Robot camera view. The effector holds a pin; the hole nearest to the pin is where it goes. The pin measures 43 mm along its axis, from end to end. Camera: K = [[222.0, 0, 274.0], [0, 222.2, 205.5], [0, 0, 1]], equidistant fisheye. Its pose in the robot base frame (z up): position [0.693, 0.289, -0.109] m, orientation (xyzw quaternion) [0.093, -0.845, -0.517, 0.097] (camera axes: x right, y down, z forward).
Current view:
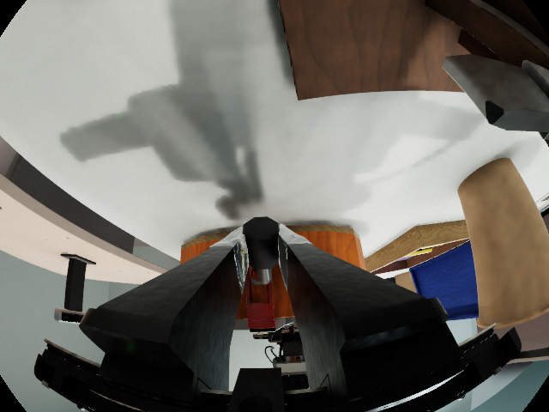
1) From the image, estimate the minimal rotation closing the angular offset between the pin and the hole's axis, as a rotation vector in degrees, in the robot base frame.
[-25, -10, 7]

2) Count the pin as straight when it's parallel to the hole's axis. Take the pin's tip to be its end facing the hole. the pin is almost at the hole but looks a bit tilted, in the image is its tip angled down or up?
its tip is angled down.

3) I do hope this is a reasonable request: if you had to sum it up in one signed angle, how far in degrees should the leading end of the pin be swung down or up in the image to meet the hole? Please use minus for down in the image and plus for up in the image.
+28°

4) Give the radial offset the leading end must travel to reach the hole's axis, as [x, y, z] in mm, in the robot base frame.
[4.4, 1.8, 0.6]

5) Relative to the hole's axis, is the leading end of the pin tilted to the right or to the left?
Left

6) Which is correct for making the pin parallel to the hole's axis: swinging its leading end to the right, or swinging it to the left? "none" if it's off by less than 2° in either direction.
Right

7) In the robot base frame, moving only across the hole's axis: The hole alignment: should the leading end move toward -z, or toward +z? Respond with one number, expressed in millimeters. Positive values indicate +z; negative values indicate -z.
+1

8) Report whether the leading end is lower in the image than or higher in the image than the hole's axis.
Higher

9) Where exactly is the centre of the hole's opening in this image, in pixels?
(258, 283)

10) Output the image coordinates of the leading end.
(265, 281)

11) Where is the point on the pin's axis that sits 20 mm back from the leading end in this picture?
(263, 259)

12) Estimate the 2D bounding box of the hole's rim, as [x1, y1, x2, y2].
[249, 263, 268, 303]

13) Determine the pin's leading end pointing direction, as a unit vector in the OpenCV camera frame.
[0.02, 0.81, 0.59]

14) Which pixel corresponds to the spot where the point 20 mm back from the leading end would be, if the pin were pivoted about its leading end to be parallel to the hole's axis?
(258, 276)

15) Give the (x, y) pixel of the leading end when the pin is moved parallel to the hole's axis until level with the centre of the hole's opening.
(266, 281)

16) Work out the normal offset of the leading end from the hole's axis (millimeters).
5 mm
